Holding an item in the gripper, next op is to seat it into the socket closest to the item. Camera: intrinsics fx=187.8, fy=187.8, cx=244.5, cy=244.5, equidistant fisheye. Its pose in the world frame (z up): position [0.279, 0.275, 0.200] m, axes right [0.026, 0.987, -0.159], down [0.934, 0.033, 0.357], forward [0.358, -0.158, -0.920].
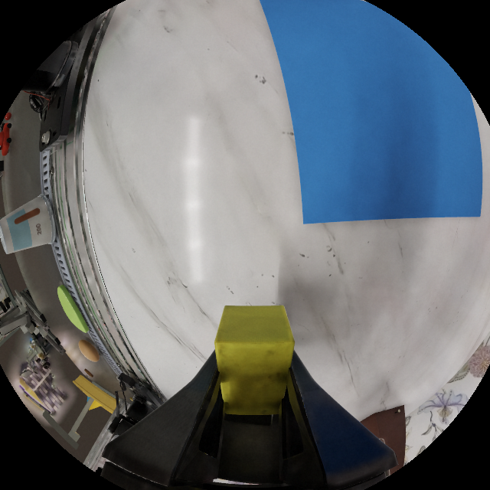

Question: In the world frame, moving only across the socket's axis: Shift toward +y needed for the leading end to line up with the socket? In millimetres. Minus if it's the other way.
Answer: -2.9
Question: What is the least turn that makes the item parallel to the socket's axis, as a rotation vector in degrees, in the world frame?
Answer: [0, 10, -1]
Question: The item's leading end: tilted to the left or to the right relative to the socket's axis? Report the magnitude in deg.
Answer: Left, 1°
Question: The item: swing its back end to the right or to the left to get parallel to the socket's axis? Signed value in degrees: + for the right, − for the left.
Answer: -1
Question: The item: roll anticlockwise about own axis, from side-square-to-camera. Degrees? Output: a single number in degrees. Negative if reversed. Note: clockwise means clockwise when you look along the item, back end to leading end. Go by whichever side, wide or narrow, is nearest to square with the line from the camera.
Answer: +1
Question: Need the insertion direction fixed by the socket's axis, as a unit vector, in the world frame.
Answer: [1.00, 0.00, 0.00]
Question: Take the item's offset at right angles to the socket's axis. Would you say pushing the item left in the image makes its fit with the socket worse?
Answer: No
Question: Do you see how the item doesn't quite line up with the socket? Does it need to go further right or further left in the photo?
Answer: It needs to go further left.
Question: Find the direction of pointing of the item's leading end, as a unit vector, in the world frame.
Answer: [0.98, 0.01, 0.17]
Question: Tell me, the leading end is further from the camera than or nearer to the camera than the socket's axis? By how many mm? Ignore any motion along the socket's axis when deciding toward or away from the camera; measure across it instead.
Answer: Further, 0.2 mm
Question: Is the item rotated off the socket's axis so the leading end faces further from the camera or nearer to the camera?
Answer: Nearer
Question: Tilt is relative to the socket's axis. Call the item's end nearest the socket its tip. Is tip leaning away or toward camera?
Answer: toward
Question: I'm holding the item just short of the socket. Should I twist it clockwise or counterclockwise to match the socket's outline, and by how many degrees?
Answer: Clockwise, 7 degrees.
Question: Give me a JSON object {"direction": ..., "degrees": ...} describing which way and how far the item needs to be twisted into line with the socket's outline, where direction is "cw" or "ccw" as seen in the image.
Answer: {"direction": "cw", "degrees": 7}
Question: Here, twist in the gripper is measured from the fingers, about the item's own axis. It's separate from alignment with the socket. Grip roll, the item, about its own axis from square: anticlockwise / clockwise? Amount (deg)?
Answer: Anticlockwise, 1°
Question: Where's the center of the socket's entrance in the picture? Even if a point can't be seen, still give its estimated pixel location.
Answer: (248, 401)
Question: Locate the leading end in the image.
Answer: (252, 395)
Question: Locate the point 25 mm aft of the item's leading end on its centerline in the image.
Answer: (253, 371)
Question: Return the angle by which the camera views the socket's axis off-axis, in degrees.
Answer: 21°
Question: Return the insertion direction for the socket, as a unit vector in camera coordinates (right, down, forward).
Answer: [0.03, 0.93, 0.36]
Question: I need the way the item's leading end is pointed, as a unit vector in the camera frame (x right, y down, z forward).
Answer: [0.01, 0.98, 0.19]
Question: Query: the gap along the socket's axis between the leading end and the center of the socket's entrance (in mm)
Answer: 9.8 mm
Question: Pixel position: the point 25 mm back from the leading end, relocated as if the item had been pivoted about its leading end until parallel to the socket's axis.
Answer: (253, 377)
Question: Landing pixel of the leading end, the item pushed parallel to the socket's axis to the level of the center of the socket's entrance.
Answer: (252, 401)
